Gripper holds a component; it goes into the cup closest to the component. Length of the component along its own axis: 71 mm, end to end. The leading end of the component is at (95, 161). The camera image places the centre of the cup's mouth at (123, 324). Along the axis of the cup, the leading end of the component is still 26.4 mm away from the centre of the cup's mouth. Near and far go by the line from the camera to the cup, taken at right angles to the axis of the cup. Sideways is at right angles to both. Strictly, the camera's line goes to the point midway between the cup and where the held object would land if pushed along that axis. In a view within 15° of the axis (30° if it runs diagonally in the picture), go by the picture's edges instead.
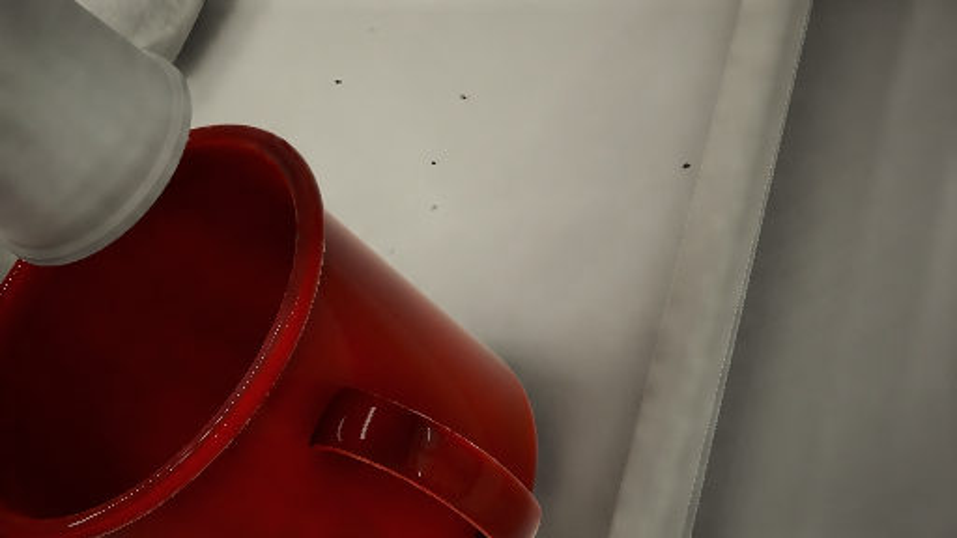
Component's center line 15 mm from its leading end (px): (43, 117)
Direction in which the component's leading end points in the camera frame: [0.56, 0.51, 0.65]
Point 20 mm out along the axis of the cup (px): (52, 269)
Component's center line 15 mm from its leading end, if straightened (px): (41, 116)
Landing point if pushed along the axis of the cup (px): (187, 236)
